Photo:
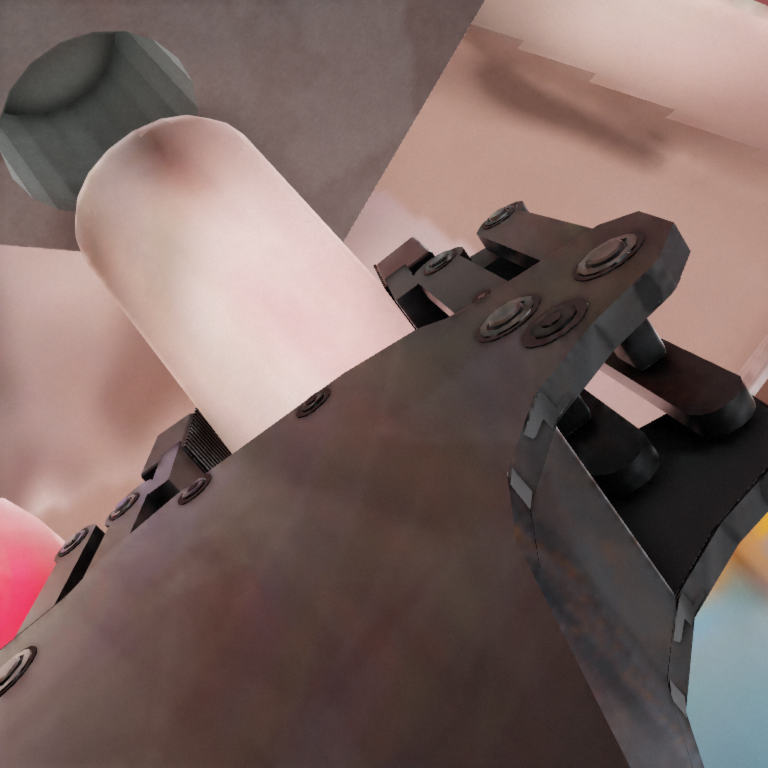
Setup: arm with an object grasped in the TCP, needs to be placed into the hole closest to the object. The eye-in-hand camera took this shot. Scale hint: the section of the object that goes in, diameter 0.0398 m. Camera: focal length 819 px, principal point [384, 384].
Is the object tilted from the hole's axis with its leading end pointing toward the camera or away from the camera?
Toward
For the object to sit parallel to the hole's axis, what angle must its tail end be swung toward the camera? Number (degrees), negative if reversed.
8
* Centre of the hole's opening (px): [105, 128]
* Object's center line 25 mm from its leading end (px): [231, 275]
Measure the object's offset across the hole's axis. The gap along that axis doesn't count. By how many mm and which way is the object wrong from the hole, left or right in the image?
0.7 mm right
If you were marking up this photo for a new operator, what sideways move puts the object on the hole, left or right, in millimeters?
Left, 0.7 mm
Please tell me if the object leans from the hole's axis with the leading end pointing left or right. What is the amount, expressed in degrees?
1° left
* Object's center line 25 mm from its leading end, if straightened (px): [222, 267]
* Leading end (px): [159, 190]
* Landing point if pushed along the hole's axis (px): [124, 146]
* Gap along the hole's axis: 15.9 mm
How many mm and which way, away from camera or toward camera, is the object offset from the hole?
6.2 mm away from the camera.
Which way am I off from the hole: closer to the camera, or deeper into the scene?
Deeper into the scene.
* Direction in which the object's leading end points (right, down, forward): [-0.62, -0.72, 0.31]
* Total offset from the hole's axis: 6.3 mm
